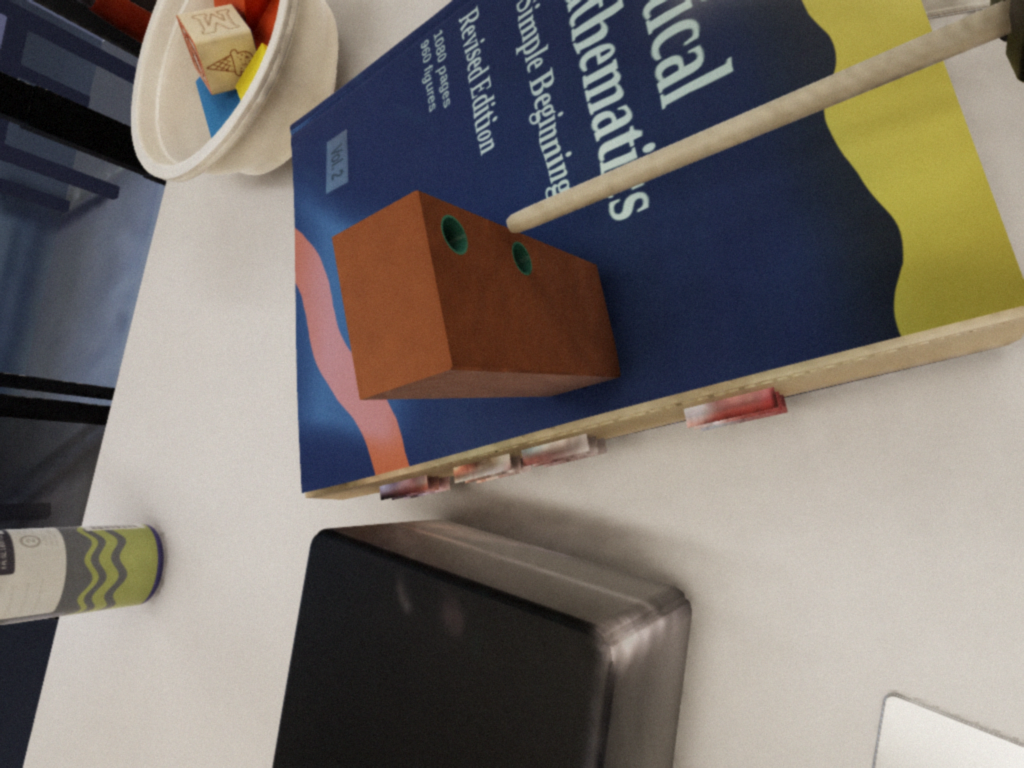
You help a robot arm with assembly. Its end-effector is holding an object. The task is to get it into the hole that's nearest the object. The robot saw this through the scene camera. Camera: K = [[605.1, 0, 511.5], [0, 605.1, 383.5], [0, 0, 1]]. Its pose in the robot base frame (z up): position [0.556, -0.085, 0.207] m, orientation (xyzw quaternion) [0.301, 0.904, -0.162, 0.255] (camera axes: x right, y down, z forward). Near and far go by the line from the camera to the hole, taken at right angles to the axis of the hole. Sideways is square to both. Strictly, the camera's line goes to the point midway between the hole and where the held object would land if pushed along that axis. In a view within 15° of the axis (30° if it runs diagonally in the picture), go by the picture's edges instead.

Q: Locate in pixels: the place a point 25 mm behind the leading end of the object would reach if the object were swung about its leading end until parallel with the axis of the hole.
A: (609, 179)
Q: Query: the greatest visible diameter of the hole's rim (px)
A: 32
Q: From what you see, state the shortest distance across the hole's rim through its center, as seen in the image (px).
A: 14
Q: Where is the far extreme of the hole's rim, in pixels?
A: (528, 255)
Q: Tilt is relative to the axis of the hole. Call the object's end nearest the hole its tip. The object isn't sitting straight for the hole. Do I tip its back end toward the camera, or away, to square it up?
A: Toward
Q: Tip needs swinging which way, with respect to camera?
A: Away from the camera.
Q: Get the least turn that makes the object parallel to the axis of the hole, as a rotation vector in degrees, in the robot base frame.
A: [2, 4, 0]
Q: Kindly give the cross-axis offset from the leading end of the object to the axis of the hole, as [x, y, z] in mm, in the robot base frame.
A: [2.0, 4.3, -7.3]
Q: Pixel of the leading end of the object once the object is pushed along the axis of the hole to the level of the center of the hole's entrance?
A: (502, 229)
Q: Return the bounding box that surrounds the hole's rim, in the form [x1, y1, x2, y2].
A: [513, 243, 530, 273]
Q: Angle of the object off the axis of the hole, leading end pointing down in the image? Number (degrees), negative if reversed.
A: -2
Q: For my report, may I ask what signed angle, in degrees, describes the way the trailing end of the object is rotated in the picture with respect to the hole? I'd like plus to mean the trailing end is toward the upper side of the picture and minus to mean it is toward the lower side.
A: -2°
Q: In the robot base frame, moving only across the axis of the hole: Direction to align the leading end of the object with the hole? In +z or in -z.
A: -z
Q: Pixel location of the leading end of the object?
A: (510, 225)
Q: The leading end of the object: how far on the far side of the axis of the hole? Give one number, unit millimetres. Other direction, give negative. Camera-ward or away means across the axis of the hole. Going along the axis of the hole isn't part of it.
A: -3.8
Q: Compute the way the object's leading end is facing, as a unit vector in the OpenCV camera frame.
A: [-0.86, 0.24, 0.45]
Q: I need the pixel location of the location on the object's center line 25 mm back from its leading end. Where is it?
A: (613, 182)
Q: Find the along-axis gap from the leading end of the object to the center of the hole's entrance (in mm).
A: 2.3
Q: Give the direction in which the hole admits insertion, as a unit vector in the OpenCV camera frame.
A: [-0.82, 0.25, 0.52]
